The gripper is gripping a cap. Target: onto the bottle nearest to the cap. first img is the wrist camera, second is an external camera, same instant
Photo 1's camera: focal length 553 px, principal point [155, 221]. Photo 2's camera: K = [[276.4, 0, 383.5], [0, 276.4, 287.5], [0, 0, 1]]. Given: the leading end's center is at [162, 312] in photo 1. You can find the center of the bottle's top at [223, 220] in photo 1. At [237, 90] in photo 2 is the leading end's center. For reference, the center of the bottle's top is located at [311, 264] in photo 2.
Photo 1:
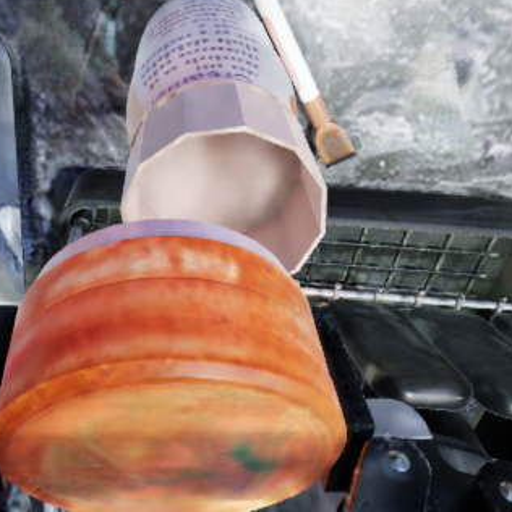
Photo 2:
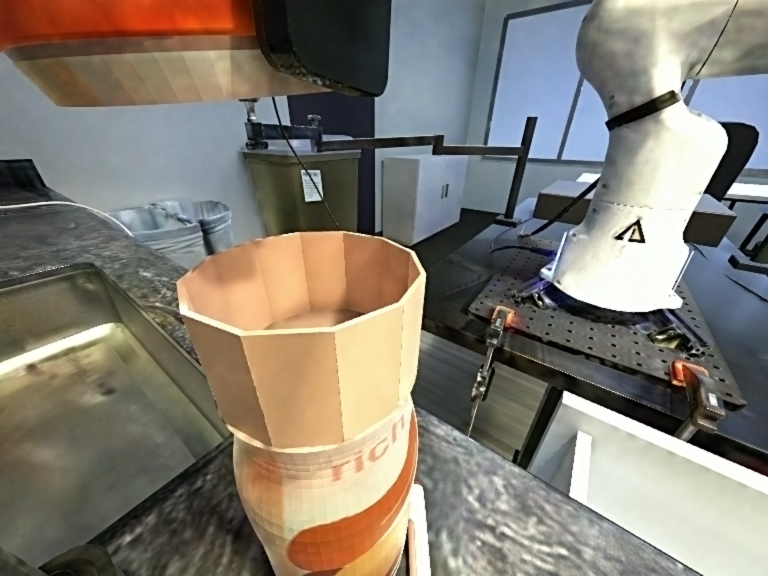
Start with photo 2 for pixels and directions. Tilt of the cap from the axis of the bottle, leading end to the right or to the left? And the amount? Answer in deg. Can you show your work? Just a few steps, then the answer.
Leading end at [237, 90]
10 mm back along its center line: [220, 35]
If it were straight, that would be at [227, 36]
The difference has a component of 5.5 px to the left
At about 5.04 px/mm, that's 5.5 / 5.04 = 1.1 mm
Its tail end leans asin(1.1 / 10) = 6° that way, so its leading end points to the right
Answer: 6 degrees right
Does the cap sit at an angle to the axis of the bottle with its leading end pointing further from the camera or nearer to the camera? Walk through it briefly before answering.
If it were straight, the cap would be seen about 96° from end-on
It's seen about 88° from end-on
Its tail end leans 96 - 88 = 8° nearer to the camera, so its leading end points further from the camera
Answer: further
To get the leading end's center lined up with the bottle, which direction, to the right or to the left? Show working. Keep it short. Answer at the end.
Leading end at [237, 90], bottle at [311, 264]
Gap along the axis ≈ 41.6 mm
Pushed straight on, it lands at [269, 251]
Its miss has a component of 39.2 px to the left
Scale that way ≈ 3.5 px/mm
Offset = 39.2 / 3.5 = 11.2 mm
Answer: right
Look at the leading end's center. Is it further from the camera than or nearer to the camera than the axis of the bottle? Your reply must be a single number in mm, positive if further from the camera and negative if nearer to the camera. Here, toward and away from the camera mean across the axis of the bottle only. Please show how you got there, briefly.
Photo 2: leading end at [237, 90], bottle at [311, 264]
Photo 1: leading end at [162, 312], bottle at [223, 220]
Let g be the gap along the axis, d the offset away from photo 2's camera, and s the offset to the right in photo 2
s ≈ -11.2 mm
In photo 2 it looks 43.5 mm out along the axis: 0.92 g + 0.39 d + 0.03 s = 43.5
In photo 1 it looks 21.3 mm out along the axis: 0.56 g - 0.6 d - 0.57 s = 21.3
Solving: g = 41.7 mm, d = 14.1 mm
Answer: 14.1
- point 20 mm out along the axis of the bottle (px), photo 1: [227, 259]
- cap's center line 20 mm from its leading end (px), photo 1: [164, 383]
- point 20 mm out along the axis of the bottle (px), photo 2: [302, 191]
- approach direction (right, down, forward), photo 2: [-0.01, 0.88, 0.48]
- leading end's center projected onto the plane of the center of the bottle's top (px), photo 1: [165, 220]
